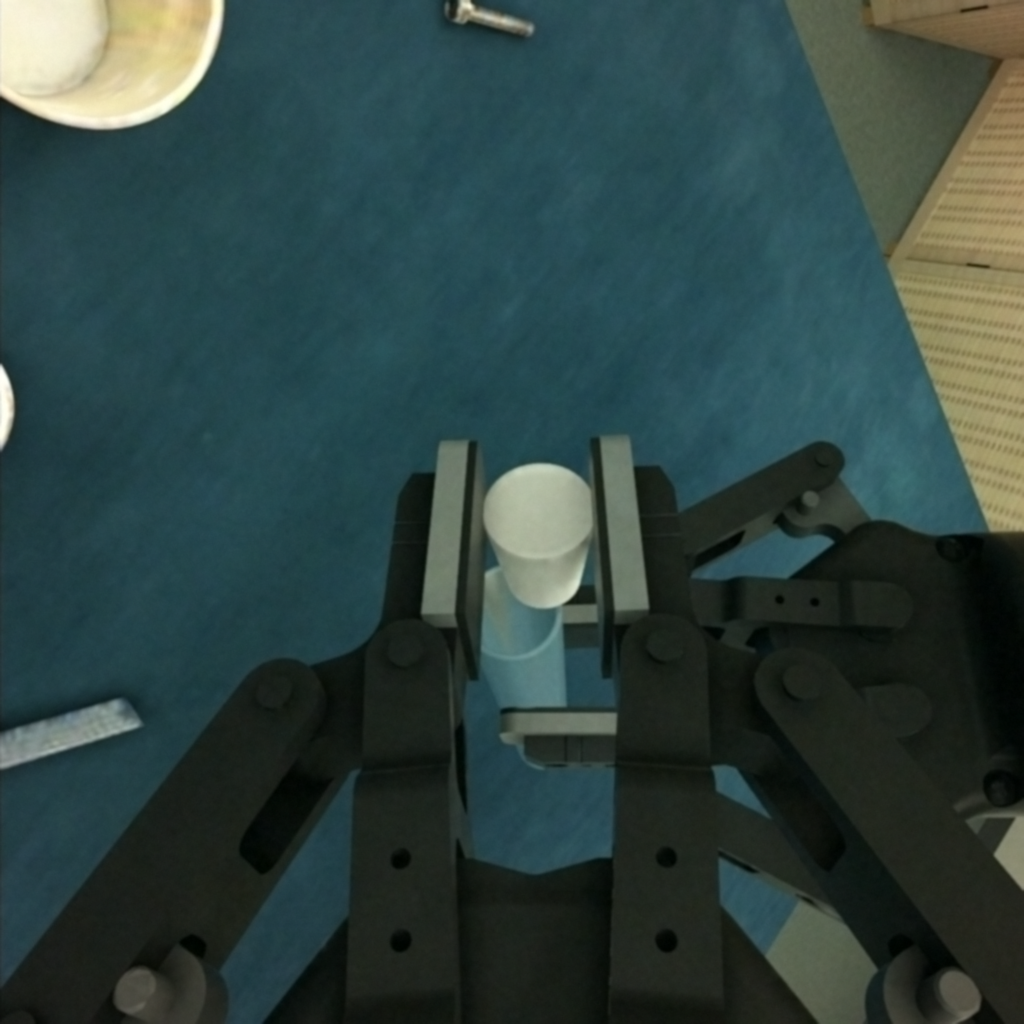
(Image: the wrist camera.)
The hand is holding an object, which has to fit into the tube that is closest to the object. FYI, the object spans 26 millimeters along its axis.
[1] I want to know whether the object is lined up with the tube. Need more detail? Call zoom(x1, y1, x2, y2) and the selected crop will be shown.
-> zoom(390, 450, 670, 730)
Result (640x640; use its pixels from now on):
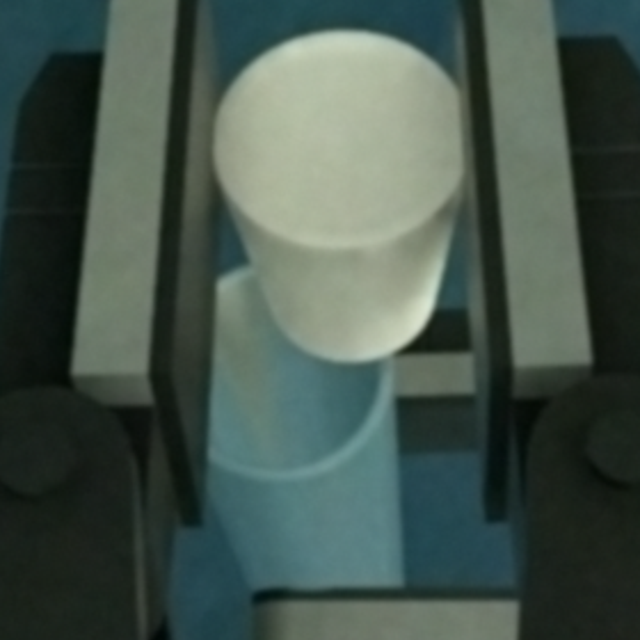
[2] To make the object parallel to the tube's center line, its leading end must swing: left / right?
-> Right
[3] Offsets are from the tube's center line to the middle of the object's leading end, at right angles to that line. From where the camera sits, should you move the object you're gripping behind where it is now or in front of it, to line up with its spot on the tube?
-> In front
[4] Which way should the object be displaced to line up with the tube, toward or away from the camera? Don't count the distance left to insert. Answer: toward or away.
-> toward
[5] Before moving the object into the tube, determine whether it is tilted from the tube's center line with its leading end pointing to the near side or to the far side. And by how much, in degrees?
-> Near side, 9°
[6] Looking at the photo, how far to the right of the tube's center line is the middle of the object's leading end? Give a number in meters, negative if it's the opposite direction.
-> 0.008
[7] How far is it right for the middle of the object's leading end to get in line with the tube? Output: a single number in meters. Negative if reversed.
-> -0.008
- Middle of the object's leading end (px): (351, 289)
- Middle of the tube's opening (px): (278, 365)
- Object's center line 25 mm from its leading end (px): (341, 141)
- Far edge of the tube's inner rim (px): (263, 270)
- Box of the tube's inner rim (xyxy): [177, 269, 379, 465]
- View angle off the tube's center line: 17°
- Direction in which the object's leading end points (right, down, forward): [0.06, 0.53, 0.84]
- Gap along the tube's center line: 0.005 m
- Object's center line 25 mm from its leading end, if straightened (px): (341, 188)
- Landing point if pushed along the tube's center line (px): (353, 307)
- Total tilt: 10°
